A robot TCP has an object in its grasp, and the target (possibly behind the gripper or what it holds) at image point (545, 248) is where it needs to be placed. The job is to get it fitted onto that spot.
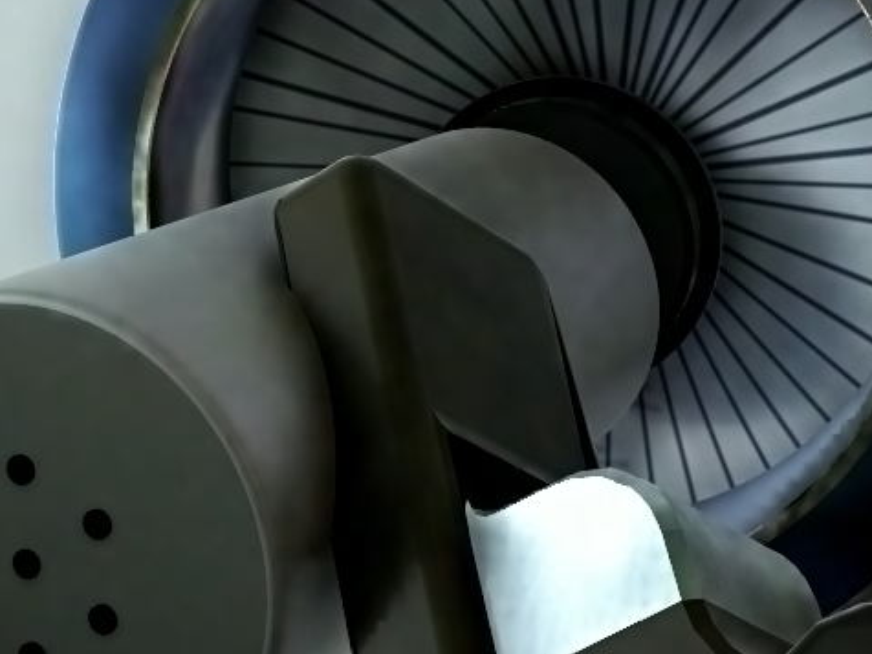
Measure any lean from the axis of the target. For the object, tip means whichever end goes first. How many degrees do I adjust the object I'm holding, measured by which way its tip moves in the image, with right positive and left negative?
-6°
